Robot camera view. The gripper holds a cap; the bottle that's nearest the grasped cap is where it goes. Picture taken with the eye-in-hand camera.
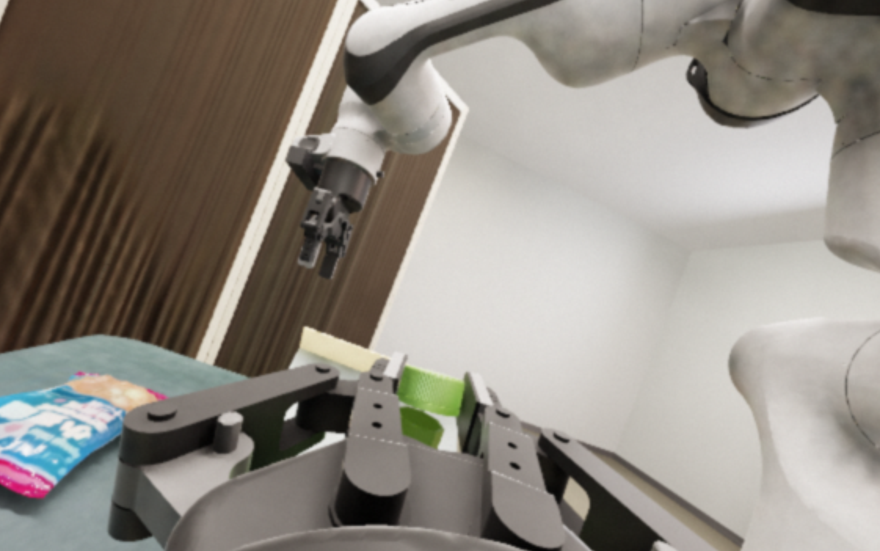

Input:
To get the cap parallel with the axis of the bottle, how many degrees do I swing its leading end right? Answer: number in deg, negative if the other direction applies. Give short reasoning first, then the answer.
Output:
Leading end at [426, 406]
10 mm back along its center line: [432, 384]
If it were straight, that would be at [434, 386]
The difference has a component of 2.9 px left
At about 2.15 px/mm, that's 2.9 / 2.15 = 1.3 mm
Its back end leans asin(1.3 / 10) = 7° that way, so its leading end points right
=> -7
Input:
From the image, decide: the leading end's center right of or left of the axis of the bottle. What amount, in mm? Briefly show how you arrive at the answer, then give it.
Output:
Leading end at [426, 406], bottle at [420, 418]
Gap along the axis ≈ 7.1 mm
Pushed straight on, it lands at [421, 420]
Its miss has a component of 1.8 px right
Scale that way ≈ 2.16 px/mm
Offset = 1.8 / 2.16 = 0.8 mm
=> 0.8 mm right
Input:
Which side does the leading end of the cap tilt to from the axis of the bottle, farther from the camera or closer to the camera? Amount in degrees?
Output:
8 degrees closer
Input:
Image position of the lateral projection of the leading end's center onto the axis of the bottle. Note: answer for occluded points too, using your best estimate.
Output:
[425, 404]
